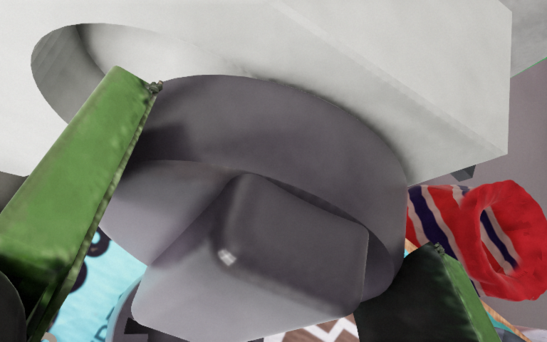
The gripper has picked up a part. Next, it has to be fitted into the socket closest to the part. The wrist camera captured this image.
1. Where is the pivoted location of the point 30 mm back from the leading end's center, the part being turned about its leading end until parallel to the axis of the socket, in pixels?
(212, 324)
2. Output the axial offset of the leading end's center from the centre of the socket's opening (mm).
5 mm
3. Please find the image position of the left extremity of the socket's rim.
(34, 81)
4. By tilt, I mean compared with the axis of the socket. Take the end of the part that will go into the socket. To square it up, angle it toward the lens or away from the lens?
Toward the lens
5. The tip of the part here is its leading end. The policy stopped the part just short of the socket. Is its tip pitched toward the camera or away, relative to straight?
Its tip is pitched away from the camera.
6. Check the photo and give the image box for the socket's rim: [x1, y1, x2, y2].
[30, 23, 320, 200]
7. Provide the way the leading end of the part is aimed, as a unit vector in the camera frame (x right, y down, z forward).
[0.22, -0.81, 0.55]
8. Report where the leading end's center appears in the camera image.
(257, 182)
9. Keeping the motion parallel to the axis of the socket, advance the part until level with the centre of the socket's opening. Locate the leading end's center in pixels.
(264, 160)
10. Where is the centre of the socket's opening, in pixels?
(178, 134)
